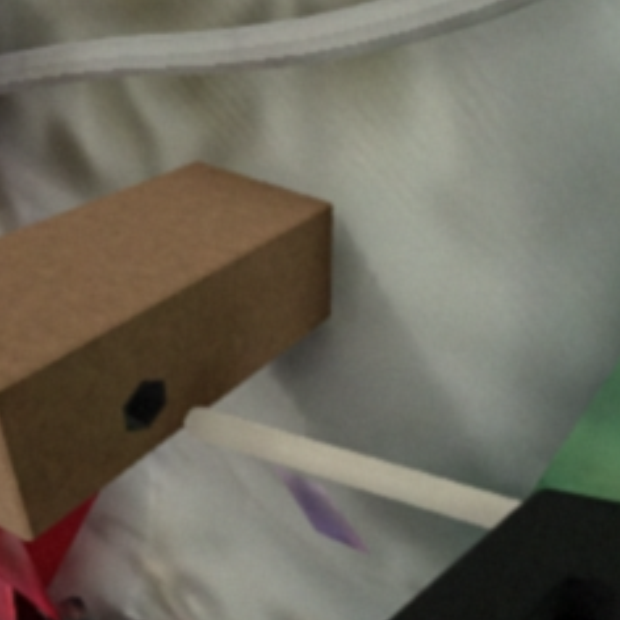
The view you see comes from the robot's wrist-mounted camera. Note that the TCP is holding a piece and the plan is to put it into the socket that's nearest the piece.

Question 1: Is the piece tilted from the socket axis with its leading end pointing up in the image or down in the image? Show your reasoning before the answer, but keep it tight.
Leading end at x=191, y=420
30 mm back along its center line: x=401, y=483
If it were straight, that would be at x=389, y=507
The difference has a component of 26.9 px up in the image
At about 8.4 px/mm, that's 26.9 / 8.4 = 3.2 mm
Its tail end leans asin(3.2 / 30) = 6° that way, so its leading end points down in the image
So: down
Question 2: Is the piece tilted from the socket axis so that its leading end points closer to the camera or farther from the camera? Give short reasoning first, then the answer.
Leading end at x=191, y=420
30 mm back along its center line: x=401, y=483
If it were straight, that would be at x=389, y=507
The difference has a component of 2.6 px farther from the camera
At about 2.59 px/mm, that's 2.6 / 2.59 = 1.0 mm
Its tail end leans asin(1.0 / 30) = 2° that way, so its leading end points closer to the camera
So: closer
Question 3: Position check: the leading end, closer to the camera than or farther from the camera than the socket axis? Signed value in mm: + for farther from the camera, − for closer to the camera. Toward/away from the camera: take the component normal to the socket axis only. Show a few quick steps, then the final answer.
Leading end at x=191, y=420, socket at x=145, y=405
Gap along the axis ≈ 0.6 mm
Pushed straight in, it lands at x=188, y=418
Its miss has a component of 44.0 px farther from the camera
Scale that way ≈ 4.8 px/mm
Offset = 44.0 / 4.8 = 9.2 mm
So: 9.2
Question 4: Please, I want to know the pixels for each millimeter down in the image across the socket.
8.5
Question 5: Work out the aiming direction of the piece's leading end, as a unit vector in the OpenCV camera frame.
[-0.94, -0.24, 0.25]
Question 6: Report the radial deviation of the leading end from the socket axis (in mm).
9.2
